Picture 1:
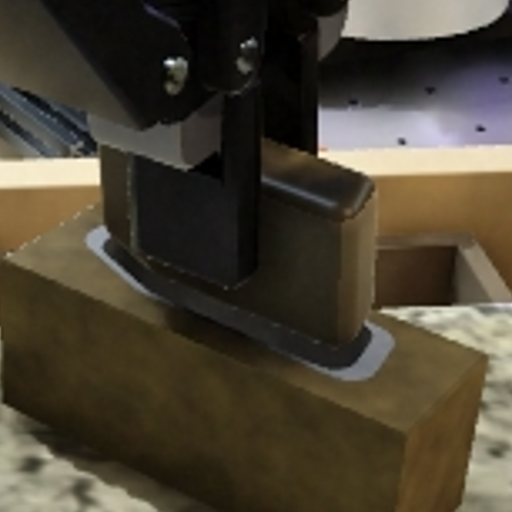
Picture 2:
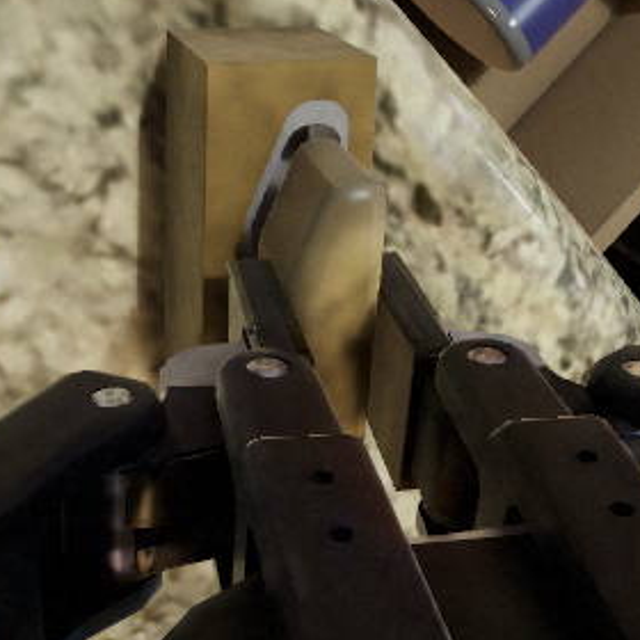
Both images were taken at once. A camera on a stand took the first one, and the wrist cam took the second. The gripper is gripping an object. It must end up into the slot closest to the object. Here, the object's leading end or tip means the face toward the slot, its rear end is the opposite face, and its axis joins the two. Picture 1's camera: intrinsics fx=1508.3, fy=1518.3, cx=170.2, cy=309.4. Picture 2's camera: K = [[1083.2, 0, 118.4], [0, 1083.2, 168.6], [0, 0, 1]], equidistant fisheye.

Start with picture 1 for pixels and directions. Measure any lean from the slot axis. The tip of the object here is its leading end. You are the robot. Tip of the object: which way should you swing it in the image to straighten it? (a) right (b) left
b
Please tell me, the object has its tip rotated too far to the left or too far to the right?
Too far to the right.
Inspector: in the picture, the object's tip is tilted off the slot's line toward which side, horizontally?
Right
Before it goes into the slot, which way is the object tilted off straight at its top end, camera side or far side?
Camera side
